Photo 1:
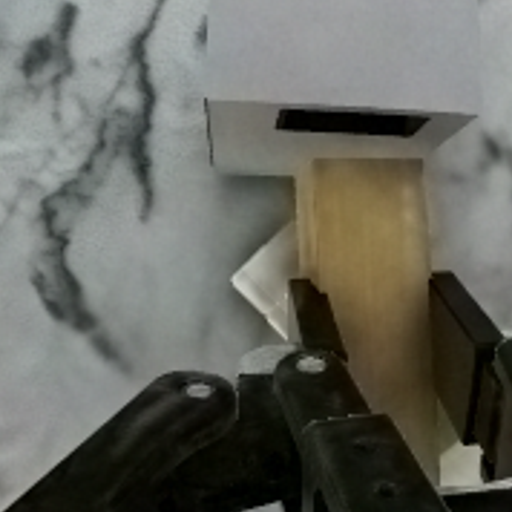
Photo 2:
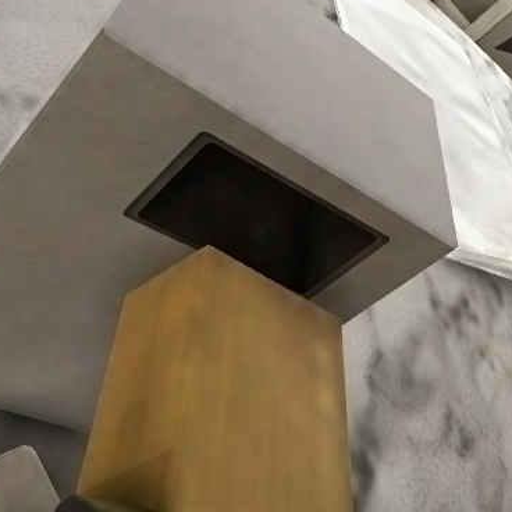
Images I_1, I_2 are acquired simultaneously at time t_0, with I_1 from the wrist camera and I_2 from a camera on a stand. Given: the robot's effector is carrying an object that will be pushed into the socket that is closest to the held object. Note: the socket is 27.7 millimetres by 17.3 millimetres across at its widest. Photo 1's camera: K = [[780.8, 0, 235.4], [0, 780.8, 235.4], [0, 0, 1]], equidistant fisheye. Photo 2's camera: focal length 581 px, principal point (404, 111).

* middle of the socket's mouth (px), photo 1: (350, 123)
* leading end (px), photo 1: (358, 164)
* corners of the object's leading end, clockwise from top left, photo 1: (293, 171), (312, 157), (424, 158), (397, 171)
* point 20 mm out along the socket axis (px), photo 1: (348, 218)
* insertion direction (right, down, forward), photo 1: [0.04, -1.00, 0.09]
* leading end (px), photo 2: (241, 306)
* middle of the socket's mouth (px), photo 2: (262, 227)
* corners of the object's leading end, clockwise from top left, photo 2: (123, 293), (208, 241), (343, 318), (266, 358)
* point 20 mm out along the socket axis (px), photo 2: (239, 368)
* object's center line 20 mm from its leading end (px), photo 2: (227, 472)
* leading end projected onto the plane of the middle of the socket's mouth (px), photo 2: (248, 262)
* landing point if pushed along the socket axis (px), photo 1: (358, 131)
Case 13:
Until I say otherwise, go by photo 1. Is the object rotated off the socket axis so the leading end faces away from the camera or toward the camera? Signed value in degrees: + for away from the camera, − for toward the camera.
0.3
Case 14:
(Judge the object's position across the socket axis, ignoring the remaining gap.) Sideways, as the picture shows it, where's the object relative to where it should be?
Too far right
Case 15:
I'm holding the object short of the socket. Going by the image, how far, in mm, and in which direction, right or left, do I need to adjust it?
2 mm, left
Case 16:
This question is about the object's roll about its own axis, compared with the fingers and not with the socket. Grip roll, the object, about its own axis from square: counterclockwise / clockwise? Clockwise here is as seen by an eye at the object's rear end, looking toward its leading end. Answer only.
clockwise
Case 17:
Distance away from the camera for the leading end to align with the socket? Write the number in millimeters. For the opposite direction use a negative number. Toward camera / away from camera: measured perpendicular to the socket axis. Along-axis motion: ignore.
-8
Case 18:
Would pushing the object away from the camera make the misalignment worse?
Yes
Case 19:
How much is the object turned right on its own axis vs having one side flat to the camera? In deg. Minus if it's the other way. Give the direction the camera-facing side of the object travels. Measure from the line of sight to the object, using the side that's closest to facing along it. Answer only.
20.6
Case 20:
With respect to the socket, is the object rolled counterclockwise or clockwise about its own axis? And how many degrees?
clockwise, 10.4°
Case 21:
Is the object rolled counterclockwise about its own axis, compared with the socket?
no
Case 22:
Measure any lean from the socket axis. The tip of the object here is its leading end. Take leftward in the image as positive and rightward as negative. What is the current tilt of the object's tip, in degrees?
4.8°
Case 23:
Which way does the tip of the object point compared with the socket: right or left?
Left
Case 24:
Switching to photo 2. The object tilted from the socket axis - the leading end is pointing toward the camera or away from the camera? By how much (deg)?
toward, 1.4°
